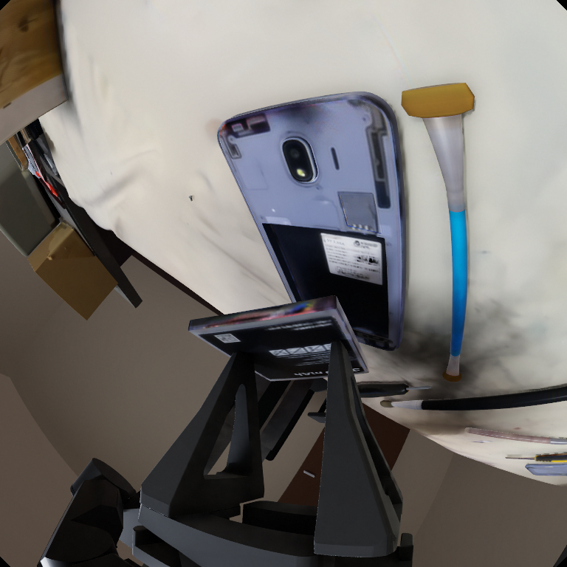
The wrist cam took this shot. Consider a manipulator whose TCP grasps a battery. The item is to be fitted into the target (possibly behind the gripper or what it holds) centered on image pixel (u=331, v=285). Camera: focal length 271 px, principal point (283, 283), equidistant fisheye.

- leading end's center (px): (292, 348)
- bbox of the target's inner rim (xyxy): [260, 222, 388, 338]
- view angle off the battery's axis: 69 deg
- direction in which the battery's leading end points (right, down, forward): [0.06, -0.82, 0.57]
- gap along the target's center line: 43.1 mm
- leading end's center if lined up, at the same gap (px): (293, 349)
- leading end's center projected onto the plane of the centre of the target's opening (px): (331, 283)

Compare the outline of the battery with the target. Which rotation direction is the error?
Counterclockwise

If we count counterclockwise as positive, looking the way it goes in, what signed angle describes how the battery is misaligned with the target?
4°

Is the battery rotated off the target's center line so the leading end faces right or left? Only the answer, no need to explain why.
left

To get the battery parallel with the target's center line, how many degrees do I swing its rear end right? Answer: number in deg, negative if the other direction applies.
-27

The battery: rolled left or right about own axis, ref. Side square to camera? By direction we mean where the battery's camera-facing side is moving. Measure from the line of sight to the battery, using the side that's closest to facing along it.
left

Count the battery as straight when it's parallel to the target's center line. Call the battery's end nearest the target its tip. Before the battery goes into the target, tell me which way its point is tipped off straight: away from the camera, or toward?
Away

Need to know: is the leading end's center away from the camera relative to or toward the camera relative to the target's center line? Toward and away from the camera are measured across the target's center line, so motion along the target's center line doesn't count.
toward

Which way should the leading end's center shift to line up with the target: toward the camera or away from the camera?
away
